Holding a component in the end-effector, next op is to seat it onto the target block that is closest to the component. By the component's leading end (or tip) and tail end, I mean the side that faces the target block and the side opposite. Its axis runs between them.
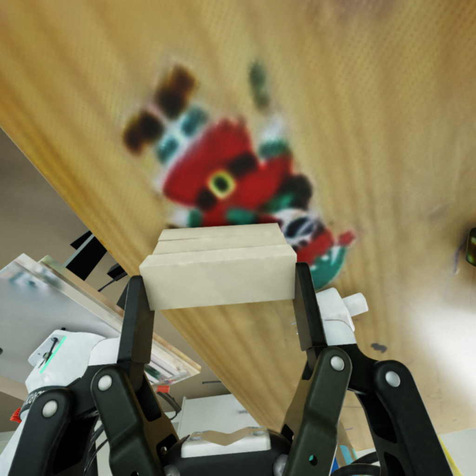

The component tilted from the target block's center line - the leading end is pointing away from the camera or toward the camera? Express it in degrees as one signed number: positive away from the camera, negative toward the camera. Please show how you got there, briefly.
Leading end at (221,270)
10 mm back along its center line: (220,279)
If it were straight, that would be at (220,282)
The difference has a component of 3.0 px toward the camera
At about 1.52 px/mm, that's 3.0 / 1.52 = 2.0 mm
Its tail end leans asin(2.0 / 10) = 12° that way, so its leading end points away from the camera
Answer: 12
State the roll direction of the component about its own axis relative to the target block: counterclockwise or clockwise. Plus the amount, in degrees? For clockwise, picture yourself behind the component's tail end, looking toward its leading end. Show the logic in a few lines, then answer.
Across its leading end, its midline runs from (152,276) to (289,265)
Matched to the target block, that would run from (152,276) to (289,264)
So it's rolled about 0°
Answer: 0°
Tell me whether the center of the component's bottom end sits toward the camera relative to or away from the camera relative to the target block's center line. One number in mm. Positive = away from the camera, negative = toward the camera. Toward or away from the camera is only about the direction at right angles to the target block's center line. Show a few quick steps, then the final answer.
Leading end at (221,270), target block at (221,266)
Gap along the axis ≈ 6.5 mm
Pushed straight on, it lands at (221,263)
Its miss has a component of 3.4 px toward the camera
Scale that way ≈ 1.4 px/mm
Offset = 3.4 / 1.4 = 2.4 mm
Answer: -2.4
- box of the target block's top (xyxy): [150, 243, 288, 287]
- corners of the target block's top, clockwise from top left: (150,253), (288,243), (286,278), (161,287)
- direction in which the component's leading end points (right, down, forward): [-0.04, -0.32, 0.95]
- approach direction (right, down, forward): [-0.03, -0.51, 0.86]
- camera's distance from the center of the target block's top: 13.6 cm
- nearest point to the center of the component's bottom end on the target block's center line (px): (221,274)
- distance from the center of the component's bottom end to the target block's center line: 2.4 mm
